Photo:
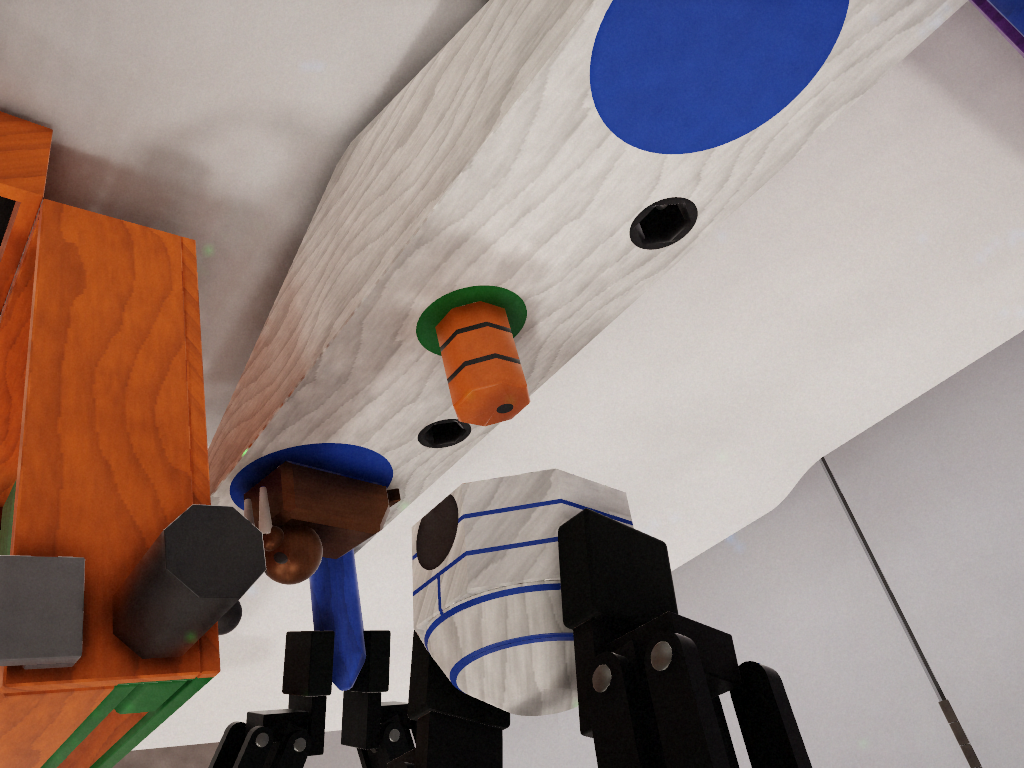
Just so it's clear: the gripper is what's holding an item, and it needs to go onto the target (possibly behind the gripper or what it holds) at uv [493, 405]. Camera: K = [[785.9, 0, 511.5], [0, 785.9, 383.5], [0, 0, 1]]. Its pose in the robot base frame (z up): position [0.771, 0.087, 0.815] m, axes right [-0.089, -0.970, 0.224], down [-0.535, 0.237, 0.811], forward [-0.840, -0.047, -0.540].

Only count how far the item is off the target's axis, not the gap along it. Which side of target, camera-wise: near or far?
Far.
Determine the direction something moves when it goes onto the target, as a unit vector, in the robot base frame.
[0.00, 0.00, -1.00]
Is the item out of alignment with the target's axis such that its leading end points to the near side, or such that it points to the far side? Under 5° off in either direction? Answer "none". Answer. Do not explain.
far side
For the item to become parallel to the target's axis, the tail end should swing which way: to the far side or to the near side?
far side
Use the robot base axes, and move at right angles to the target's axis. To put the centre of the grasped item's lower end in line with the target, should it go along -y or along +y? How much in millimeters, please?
0 mm
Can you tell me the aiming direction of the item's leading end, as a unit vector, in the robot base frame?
[-0.11, -0.12, -0.99]
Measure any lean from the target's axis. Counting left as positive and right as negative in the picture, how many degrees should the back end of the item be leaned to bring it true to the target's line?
-7°
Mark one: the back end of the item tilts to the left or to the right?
left
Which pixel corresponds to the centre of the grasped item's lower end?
(523, 529)
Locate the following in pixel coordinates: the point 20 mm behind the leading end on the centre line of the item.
(536, 636)
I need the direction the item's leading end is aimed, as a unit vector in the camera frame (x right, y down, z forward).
[-0.10, -0.77, 0.63]
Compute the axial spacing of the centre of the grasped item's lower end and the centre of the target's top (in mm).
26
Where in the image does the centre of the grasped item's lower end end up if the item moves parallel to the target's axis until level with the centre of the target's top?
(493, 411)
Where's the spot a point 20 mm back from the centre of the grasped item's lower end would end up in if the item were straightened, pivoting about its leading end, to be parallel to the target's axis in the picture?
(551, 637)
